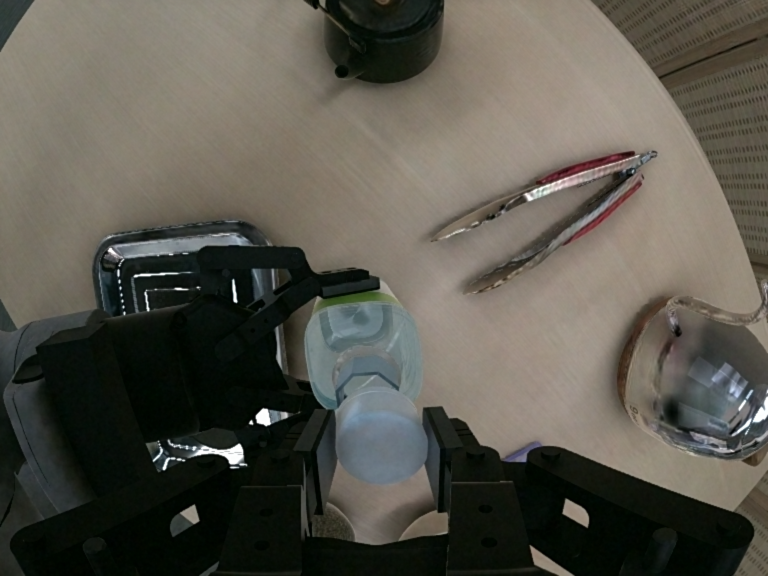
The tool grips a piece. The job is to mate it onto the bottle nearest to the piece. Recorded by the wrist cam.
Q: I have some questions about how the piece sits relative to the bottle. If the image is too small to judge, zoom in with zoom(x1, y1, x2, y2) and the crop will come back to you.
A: zoom(310, 340, 460, 490)
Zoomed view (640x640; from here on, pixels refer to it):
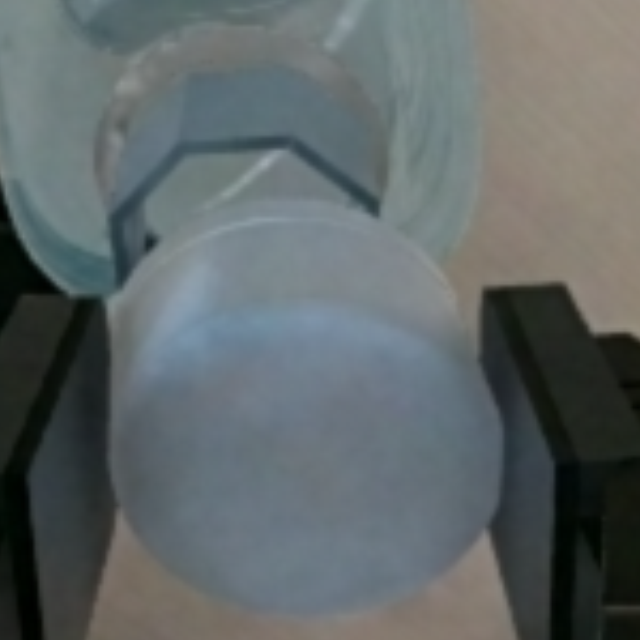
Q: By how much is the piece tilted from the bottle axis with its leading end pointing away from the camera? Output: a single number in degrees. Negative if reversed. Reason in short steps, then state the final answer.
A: Leading end at [287, 354]
20 mm back along its center line: [286, 482]
If it were straight, that would be at [289, 488]
The difference has a component of 6.1 px toward the camera
At about 9.79 px/mm, that's 6.1 / 9.79 = 0.6 mm
Its tail end leans asin(0.6 / 20) = 2° that way, so its leading end points away from the camera
Answer: 2
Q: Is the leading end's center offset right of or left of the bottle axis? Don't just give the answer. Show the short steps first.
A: Leading end at [287, 354], bottle at [246, 259]
Gap along the axis ≈ 11.0 mm
Pushed straight on, it lands at [287, 293]
Its miss has a component of 41.0 px right
Scale that way ≈ 10.47 px/mm
Offset = 41.0 / 10.47 = 3.9 mm
Answer: Right
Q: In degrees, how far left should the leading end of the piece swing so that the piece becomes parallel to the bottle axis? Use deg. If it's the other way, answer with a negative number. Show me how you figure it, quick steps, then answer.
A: Leading end at [287, 354]
20 mm back along its center line: [286, 482]
If it were straight, that would be at [289, 488]
The difference has a component of 3.1 px left
At about 12.82 px/mm, that's 3.1 / 12.82 = 0.2 mm
Its tail end leans asin(0.2 / 20) = 1° that way, so its leading end points right
Answer: 1
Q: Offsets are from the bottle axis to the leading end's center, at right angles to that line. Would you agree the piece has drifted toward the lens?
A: No
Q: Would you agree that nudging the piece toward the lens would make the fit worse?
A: No
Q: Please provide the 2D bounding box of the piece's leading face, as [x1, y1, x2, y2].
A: [109, 196, 465, 495]
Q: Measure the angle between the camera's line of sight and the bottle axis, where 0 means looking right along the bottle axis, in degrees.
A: 29°
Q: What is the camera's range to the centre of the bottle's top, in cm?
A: 14.7 cm
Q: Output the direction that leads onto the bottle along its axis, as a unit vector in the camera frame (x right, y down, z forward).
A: [-0.02, -0.19, 0.98]
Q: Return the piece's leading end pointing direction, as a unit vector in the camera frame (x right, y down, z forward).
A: [-0.01, -0.16, 0.99]
